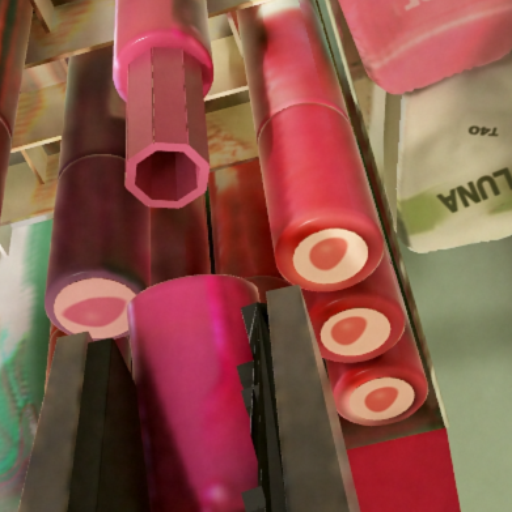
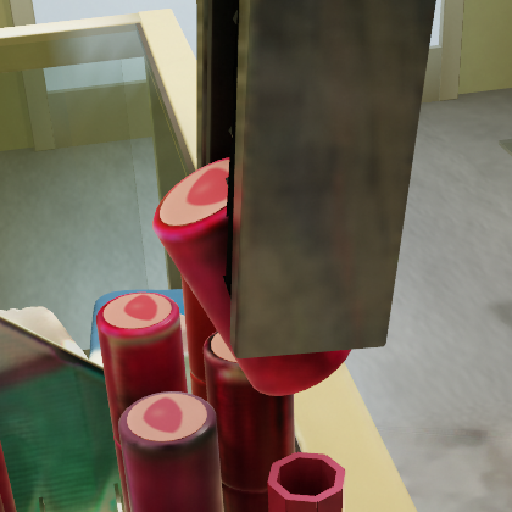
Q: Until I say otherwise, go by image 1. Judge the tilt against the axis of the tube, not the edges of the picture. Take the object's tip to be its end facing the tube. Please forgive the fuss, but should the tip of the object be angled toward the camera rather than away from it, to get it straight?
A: No
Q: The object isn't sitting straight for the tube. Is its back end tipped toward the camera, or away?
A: Away
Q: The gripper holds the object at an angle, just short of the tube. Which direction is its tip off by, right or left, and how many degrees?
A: Left, 5 degrees
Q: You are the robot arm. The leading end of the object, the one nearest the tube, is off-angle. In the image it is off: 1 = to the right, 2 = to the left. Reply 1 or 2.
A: 2
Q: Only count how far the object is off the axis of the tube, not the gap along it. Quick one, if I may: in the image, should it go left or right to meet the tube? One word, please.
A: left
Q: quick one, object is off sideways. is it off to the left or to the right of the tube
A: to the right
